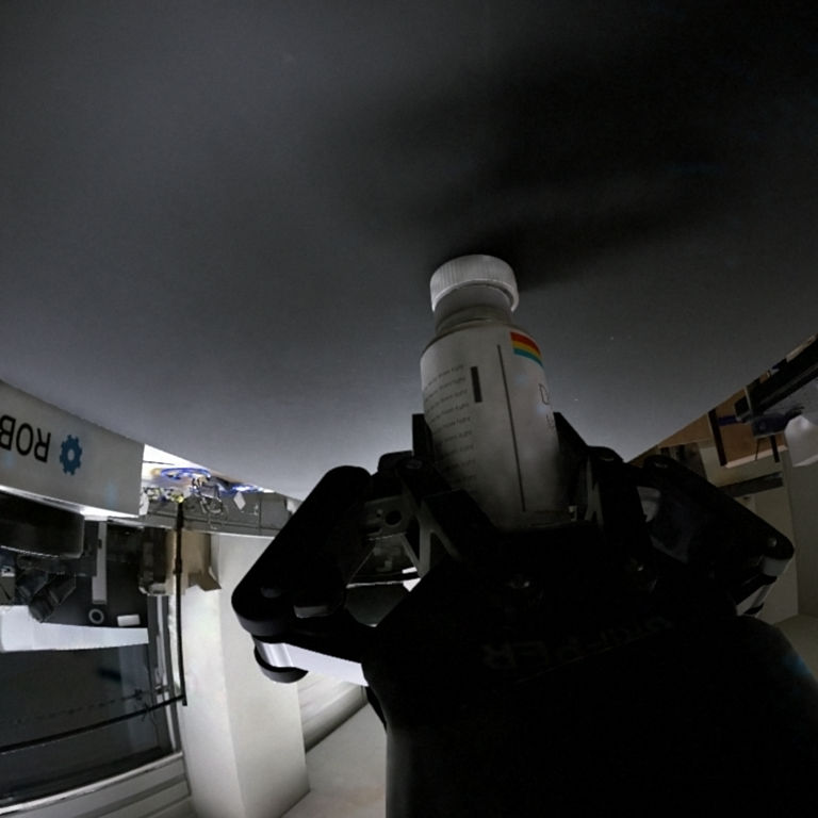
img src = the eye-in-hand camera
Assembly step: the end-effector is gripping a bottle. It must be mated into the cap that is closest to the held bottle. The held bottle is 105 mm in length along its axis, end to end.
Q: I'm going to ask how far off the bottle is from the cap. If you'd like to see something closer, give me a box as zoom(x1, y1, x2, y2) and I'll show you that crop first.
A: zoom(310, 190, 740, 620)
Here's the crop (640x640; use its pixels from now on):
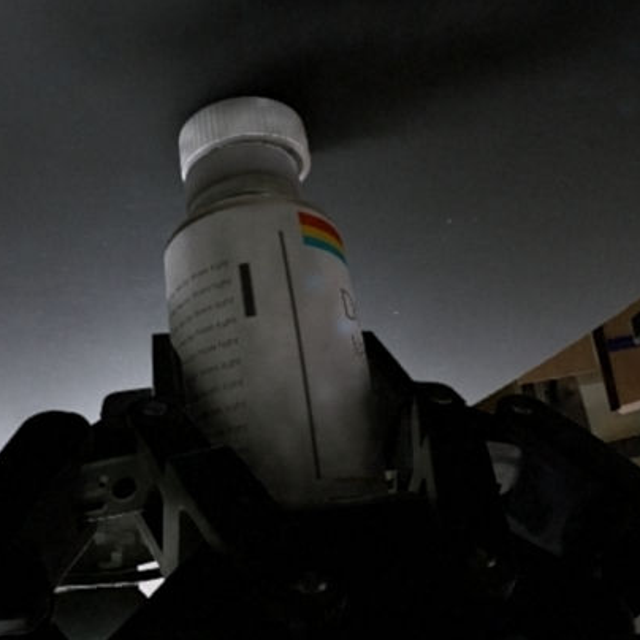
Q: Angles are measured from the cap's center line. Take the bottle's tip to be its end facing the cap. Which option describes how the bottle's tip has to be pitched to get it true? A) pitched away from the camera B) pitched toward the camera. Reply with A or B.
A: B
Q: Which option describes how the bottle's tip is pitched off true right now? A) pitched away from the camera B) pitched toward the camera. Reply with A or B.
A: A
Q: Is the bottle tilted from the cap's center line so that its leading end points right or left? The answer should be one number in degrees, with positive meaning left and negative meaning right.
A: 1
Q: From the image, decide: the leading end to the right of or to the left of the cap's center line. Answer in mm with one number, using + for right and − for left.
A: -2.0
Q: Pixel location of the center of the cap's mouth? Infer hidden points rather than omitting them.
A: (246, 172)
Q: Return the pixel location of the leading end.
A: (241, 180)
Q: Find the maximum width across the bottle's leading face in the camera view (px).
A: 114
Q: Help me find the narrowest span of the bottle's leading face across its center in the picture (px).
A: 69
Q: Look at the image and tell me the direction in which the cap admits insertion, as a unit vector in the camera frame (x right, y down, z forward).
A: [-0.05, -0.94, 0.33]
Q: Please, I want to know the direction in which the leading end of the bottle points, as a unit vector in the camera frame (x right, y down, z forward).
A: [-0.05, -0.91, 0.42]
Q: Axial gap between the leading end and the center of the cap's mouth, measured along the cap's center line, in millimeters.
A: 2.7 mm
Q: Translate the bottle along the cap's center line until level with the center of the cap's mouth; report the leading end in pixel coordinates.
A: (240, 172)
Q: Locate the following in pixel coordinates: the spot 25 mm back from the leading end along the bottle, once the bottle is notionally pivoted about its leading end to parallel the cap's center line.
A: (251, 254)
